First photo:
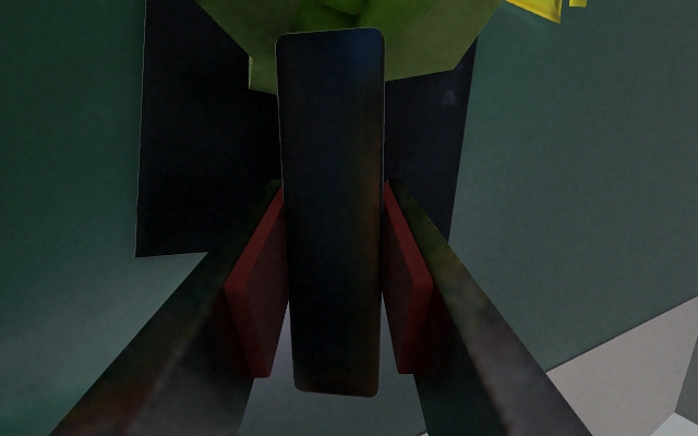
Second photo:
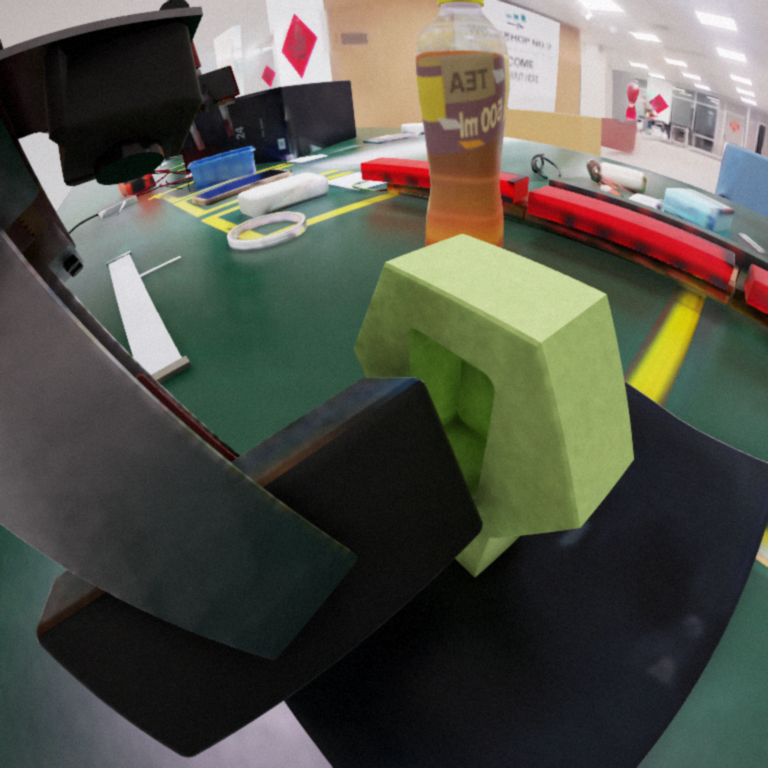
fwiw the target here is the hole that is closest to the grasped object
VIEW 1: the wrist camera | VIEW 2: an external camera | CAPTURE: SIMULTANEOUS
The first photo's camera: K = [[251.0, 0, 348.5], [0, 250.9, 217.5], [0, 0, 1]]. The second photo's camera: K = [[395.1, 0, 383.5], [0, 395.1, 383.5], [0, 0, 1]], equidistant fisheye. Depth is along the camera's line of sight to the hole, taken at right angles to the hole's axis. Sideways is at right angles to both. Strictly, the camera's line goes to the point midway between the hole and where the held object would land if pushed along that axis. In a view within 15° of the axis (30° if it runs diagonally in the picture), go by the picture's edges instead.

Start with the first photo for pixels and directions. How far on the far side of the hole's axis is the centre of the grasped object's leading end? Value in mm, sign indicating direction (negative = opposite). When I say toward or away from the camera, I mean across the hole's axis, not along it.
4.1
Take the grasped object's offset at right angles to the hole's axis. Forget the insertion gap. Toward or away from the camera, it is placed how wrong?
Too far away from the camera
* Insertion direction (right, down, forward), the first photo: [0.08, -0.99, -0.15]
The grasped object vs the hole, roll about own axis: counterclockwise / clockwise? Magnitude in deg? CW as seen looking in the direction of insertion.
31 degrees counterclockwise
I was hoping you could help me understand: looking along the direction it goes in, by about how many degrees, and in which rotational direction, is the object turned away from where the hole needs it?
31° counterclockwise
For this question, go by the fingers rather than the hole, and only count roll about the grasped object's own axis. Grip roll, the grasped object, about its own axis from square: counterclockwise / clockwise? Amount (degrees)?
8 degrees counterclockwise
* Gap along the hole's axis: 7.0 mm
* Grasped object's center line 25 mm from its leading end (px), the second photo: (346, 516)
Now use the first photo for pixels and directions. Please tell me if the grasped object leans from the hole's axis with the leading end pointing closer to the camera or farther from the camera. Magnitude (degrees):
1 degree closer
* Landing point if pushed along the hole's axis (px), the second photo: (449, 436)
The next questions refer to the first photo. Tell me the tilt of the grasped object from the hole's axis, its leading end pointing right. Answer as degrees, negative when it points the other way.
-5
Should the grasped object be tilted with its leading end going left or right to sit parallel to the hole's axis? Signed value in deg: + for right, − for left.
5
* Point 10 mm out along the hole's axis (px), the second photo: (413, 444)
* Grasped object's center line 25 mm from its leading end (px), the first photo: (342, 157)
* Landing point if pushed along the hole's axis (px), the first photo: (343, 40)
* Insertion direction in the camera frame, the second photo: [0.79, -0.46, 0.40]
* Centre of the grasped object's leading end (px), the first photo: (341, 67)
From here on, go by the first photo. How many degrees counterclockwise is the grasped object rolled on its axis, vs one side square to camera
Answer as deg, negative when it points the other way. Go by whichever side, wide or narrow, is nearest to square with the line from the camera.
8
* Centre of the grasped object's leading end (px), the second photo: (427, 451)
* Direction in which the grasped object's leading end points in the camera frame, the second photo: [0.74, -0.49, 0.47]
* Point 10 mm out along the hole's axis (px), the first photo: (340, 72)
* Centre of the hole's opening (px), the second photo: (445, 422)
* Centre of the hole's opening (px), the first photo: (343, 32)
